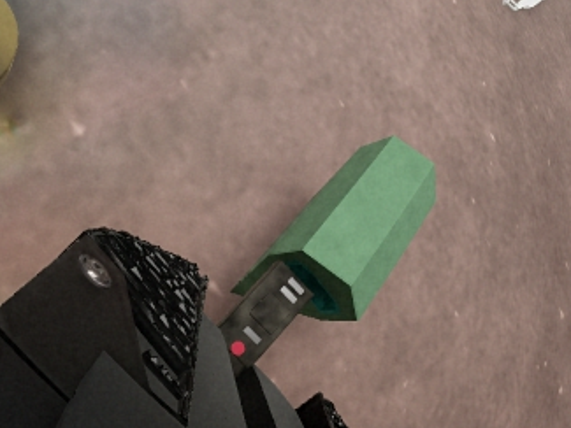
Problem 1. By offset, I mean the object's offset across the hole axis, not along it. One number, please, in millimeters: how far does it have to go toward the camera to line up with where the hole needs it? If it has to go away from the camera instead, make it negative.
-2 mm

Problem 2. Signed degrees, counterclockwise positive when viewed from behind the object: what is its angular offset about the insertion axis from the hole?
+9

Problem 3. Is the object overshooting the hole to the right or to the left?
left

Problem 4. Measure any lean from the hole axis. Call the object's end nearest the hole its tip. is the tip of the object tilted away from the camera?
no

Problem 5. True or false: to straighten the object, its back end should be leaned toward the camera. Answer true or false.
true

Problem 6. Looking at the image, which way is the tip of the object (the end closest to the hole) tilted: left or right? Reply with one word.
right

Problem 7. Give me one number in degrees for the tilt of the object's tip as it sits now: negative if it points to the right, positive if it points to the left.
-3°

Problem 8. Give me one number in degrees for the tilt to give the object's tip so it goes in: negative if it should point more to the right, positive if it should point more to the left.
+3°
